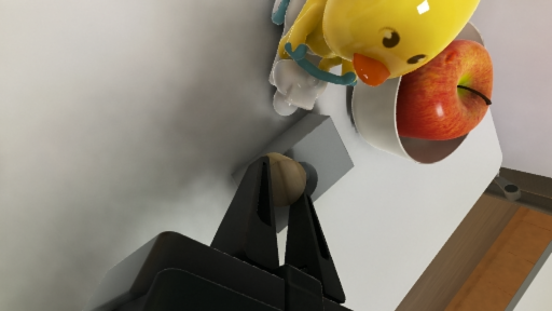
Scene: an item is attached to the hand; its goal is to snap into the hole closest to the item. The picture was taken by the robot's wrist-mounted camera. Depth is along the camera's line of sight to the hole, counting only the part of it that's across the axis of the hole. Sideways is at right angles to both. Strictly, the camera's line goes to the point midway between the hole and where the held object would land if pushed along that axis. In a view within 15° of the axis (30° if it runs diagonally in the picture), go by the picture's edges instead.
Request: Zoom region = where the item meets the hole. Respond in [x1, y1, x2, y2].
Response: [170, 100, 330, 260]
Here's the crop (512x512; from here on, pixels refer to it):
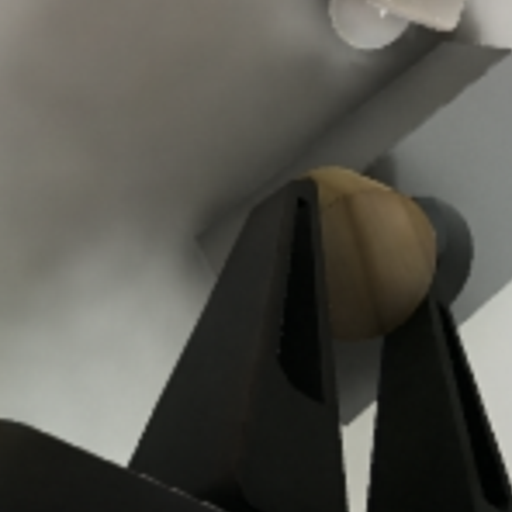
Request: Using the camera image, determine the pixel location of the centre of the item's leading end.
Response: [325, 235]
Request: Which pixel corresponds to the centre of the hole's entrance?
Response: [412, 264]
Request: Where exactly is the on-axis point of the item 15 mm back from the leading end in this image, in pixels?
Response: [354, 256]
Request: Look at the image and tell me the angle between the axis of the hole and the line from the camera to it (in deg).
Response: 36
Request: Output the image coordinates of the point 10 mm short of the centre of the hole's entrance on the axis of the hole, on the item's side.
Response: [433, 280]
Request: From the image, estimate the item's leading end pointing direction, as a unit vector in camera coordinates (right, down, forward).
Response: [-0.40, -0.20, 0.89]
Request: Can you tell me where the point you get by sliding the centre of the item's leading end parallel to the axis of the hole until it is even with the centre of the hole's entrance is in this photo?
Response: [323, 233]
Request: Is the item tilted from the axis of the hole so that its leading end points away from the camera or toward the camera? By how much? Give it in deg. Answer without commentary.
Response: 0°
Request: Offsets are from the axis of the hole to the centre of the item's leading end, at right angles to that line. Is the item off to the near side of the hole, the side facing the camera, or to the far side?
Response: near
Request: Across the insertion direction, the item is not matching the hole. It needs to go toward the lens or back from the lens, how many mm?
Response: Back from the lens, 24.3 mm.
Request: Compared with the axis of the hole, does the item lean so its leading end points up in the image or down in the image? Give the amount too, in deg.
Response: 3° down
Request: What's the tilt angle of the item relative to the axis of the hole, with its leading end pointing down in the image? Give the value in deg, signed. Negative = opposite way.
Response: 3
